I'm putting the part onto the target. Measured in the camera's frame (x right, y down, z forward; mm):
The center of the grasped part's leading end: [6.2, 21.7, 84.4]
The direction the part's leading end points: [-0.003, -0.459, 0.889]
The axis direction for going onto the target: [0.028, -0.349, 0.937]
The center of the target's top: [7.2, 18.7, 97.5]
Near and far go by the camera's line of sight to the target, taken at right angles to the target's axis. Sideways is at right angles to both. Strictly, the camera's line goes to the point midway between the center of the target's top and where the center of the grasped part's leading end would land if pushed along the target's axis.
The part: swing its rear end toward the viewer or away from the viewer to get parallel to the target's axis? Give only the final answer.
Toward
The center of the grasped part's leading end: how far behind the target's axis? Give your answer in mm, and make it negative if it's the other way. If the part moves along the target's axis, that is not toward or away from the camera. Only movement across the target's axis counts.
-1.8
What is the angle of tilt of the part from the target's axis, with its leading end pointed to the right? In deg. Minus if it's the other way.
-1
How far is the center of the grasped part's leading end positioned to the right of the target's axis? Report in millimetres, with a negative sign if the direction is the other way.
-0.4
